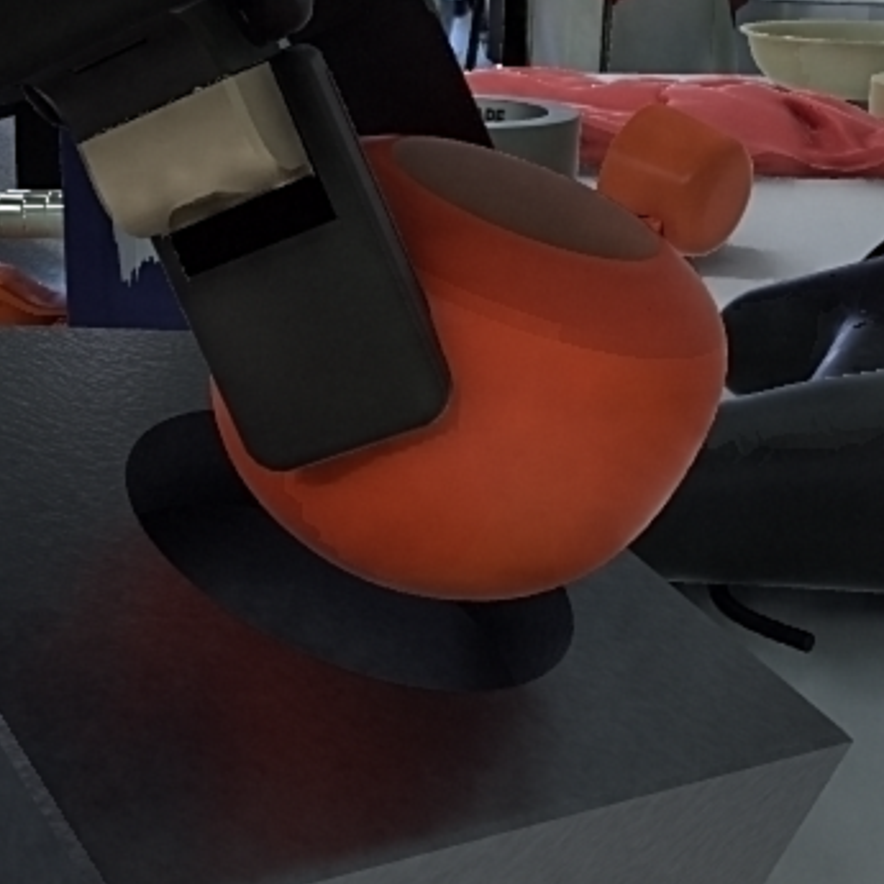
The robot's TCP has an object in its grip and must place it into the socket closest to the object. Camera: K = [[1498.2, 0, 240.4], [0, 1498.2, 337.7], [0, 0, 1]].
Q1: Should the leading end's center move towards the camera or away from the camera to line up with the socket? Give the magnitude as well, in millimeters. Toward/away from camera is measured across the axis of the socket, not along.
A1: 5 mm towards
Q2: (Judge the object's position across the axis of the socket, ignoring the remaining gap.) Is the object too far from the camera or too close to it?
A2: Too far from the camera, by 5 mm.
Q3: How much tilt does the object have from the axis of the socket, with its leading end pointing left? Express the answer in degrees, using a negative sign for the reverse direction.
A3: -1
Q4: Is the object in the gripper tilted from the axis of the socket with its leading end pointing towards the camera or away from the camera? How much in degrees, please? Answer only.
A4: 1 degree away
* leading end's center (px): (386, 521)
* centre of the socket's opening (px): (351, 533)
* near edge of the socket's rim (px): (298, 650)
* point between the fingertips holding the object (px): (424, 368)
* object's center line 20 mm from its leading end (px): (444, 379)
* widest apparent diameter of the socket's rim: 479 px
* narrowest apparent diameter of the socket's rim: 224 px
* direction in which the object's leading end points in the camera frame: [-0.30, 0.87, 0.39]
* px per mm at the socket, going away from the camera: 3.9
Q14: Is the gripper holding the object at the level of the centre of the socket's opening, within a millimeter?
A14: yes
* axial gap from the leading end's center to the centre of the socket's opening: 1 mm
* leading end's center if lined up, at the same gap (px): (353, 528)
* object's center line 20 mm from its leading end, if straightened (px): (449, 380)
